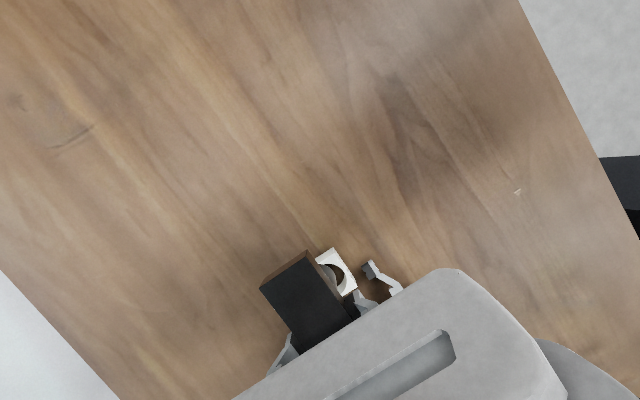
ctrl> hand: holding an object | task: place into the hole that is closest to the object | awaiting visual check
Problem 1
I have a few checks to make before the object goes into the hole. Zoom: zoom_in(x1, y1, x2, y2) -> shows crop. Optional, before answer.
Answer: zoom_in(270, 200, 390, 320)
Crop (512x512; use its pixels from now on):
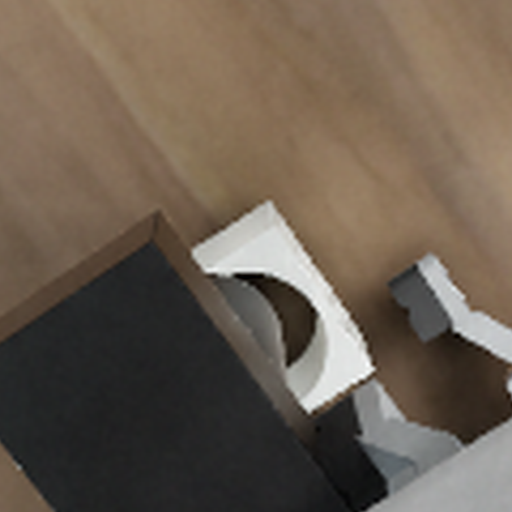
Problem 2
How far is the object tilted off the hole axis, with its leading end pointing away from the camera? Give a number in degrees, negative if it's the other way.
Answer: 1
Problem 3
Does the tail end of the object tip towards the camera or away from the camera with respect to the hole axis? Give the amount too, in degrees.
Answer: 1° towards
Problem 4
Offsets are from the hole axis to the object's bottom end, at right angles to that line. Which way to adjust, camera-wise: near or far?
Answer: Far.
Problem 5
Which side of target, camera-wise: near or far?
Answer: Near.
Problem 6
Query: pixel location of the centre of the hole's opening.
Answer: (248, 347)
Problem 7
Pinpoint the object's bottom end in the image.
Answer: (210, 339)
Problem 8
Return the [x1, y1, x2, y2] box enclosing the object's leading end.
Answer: [140, 272, 281, 406]
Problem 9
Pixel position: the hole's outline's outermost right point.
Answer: (327, 343)
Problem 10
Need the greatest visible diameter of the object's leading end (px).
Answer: 141
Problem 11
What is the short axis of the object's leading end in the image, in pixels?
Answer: 133
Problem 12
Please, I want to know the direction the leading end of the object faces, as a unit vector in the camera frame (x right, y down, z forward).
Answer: [0.01, -0.11, 0.99]
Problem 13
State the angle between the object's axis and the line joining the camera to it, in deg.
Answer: 27
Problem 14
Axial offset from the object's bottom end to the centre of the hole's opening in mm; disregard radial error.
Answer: 3 mm
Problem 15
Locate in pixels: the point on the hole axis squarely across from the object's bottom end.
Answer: (249, 354)
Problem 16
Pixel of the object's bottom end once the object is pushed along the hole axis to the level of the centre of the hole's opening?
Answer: (210, 333)
